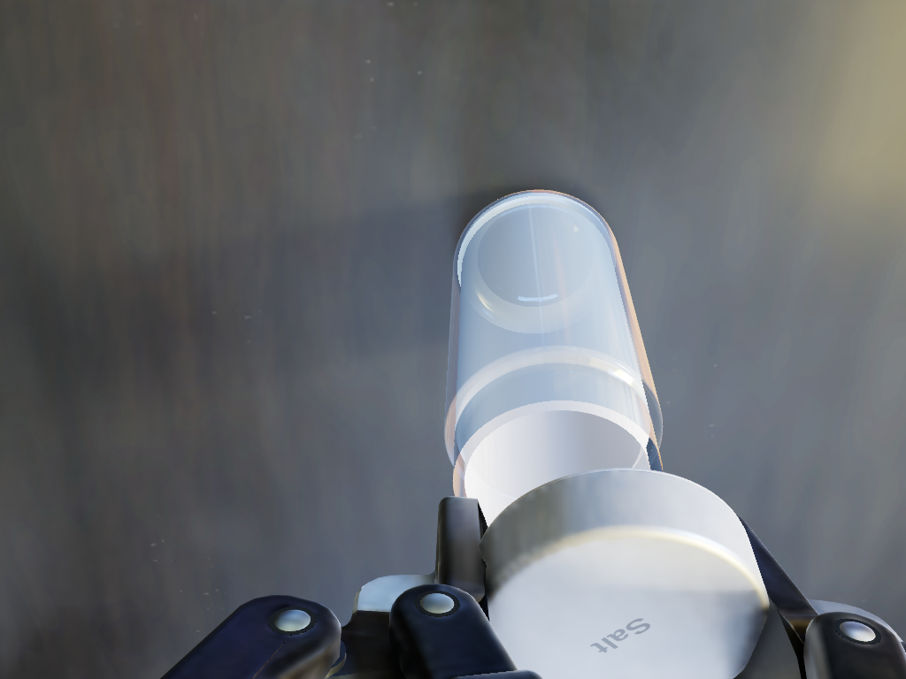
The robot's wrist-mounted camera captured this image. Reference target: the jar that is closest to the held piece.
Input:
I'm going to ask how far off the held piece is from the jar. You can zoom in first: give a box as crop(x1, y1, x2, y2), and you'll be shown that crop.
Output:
crop(310, 130, 840, 660)
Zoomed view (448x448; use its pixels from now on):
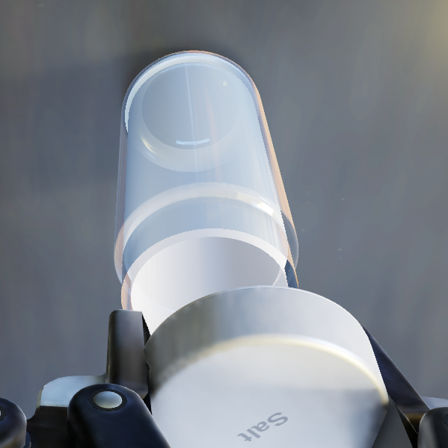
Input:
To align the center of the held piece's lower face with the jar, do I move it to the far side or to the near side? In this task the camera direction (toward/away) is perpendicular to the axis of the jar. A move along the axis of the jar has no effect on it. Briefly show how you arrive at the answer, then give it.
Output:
Leading end at (254, 369), jar at (205, 264)
Gap along the axis ≈ 34.8 mm
Pushed straight on, it lands at (236, 252)
Its miss has a component of 8.0 px to the near side
Scale that way ≈ 3.29 px/mm
Offset = 8.0 / 3.29 = 2.4 mm
Answer: far side
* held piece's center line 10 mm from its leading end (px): (261, 412)
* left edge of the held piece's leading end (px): (140, 380)
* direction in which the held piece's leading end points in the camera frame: [0.02, -0.57, 0.82]
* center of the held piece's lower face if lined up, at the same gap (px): (217, 381)
